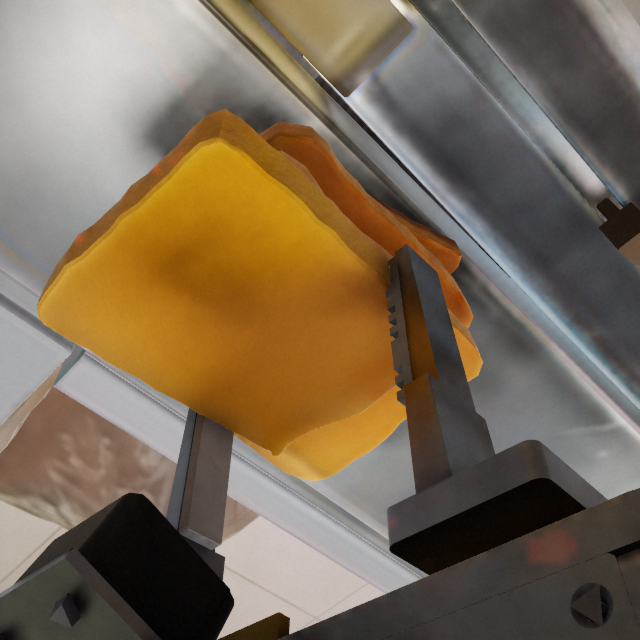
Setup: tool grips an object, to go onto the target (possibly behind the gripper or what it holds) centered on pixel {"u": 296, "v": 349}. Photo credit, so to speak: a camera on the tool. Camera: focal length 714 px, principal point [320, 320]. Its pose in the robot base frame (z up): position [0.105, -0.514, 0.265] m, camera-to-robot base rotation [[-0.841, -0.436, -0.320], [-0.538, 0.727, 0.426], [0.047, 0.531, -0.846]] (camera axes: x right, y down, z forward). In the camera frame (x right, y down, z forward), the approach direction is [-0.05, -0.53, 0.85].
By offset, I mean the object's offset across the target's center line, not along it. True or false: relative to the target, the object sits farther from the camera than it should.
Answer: False
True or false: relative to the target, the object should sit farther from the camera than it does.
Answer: True
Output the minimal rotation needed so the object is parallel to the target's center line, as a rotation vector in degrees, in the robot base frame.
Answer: [10, 4, 0]
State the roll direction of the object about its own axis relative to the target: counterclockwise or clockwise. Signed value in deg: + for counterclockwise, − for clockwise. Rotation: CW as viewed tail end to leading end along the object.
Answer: 0
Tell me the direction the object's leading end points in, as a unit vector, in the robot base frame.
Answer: [0.07, -0.18, -0.98]
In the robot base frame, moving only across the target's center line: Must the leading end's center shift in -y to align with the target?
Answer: no
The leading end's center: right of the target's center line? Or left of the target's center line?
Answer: left
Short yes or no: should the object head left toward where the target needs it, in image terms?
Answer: No
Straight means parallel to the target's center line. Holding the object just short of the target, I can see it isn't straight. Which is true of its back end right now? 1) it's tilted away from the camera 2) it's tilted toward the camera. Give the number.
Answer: 1
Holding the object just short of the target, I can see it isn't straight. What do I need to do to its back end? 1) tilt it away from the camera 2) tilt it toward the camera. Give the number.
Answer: 2
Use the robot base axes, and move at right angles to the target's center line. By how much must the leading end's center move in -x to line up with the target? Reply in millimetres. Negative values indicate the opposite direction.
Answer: +23.9
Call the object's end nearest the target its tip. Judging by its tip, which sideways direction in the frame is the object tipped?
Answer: Right
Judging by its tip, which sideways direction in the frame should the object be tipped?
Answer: Left
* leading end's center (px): [253, 295]
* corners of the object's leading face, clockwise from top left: [34, 272], [224, 94], [458, 316], [272, 428]
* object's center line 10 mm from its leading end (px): [251, 322]
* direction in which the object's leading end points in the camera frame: [-0.01, -0.68, 0.73]
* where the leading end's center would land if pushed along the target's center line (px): [255, 265]
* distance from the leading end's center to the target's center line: 29.8 mm
